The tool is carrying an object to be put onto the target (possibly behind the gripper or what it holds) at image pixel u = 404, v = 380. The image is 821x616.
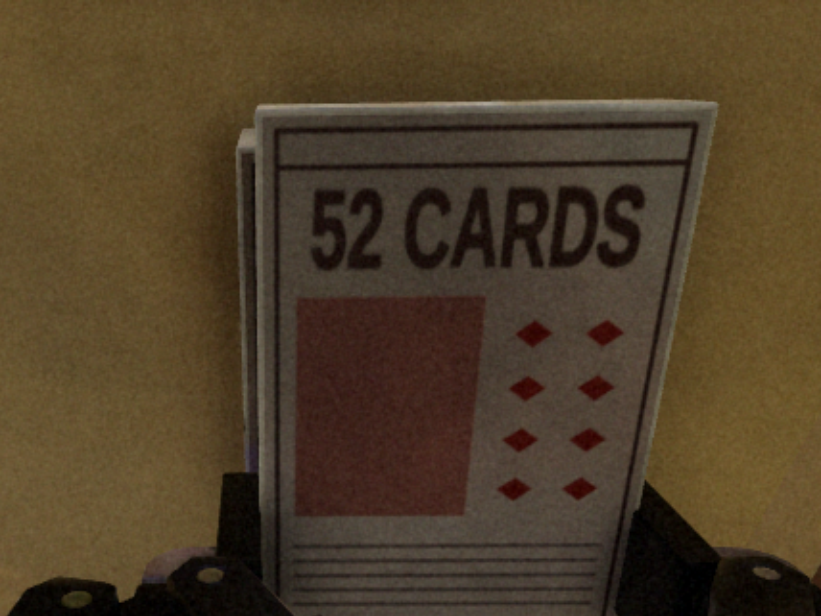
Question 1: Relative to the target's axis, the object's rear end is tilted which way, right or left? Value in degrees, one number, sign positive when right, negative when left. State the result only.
4
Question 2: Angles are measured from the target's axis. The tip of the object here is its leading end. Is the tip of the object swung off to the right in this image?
No.
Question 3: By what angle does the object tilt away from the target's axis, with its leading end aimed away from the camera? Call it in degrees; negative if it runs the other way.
6
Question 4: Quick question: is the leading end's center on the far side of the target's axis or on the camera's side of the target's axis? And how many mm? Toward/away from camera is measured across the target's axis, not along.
Camera's side, 6.5 mm
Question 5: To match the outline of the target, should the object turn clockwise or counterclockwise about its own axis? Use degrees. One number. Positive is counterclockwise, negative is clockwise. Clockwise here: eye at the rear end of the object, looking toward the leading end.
0
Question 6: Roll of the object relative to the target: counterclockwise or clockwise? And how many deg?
0°
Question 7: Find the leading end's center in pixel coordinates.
(438, 371)
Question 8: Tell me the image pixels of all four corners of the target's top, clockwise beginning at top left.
(233, 144), (618, 139), (537, 562), (246, 559)
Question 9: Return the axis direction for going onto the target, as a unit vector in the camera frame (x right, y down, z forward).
[0.05, -0.52, 0.85]
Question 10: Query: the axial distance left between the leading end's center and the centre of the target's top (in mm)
12.8 mm
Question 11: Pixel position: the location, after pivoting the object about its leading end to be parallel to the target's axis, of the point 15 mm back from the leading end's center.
(450, 409)
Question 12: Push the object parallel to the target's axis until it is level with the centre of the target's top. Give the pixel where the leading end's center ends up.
(429, 342)
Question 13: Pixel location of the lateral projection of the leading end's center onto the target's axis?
(412, 410)
